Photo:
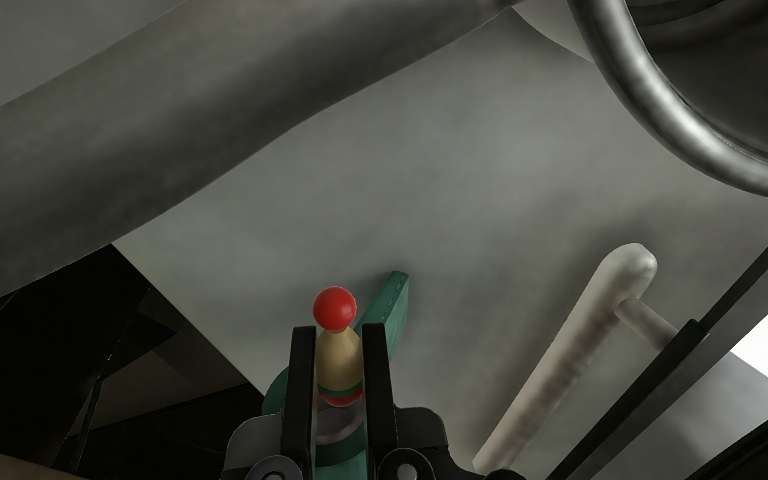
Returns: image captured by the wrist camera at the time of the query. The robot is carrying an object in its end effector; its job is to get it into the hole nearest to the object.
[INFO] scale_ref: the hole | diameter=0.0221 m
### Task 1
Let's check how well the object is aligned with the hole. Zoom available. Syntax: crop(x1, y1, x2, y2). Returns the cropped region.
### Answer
crop(240, 230, 490, 480)
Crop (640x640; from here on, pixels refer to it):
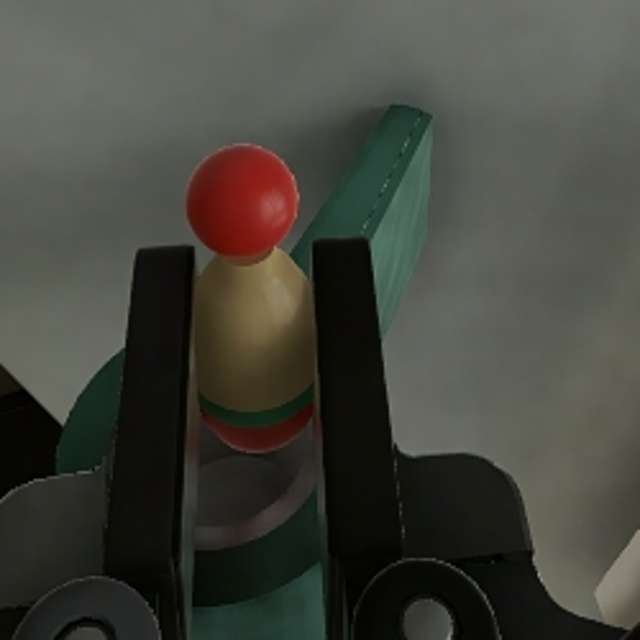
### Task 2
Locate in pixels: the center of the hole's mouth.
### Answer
(219, 438)
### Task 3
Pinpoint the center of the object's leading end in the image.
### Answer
(261, 409)
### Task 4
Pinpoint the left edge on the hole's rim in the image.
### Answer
(129, 456)
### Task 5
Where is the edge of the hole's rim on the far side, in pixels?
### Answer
(211, 363)
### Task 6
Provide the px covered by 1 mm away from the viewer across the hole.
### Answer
7.3
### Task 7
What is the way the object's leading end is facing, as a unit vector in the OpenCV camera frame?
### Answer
[0.00, 0.83, 0.56]
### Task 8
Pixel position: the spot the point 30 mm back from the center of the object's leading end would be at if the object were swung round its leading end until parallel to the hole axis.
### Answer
(244, 244)
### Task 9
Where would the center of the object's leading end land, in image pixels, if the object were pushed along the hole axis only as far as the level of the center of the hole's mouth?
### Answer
(263, 431)
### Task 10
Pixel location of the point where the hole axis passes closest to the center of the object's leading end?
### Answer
(216, 416)
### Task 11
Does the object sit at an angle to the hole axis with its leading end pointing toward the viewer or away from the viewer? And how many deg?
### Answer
toward, 2°
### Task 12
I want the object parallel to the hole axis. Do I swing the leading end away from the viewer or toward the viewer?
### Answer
away
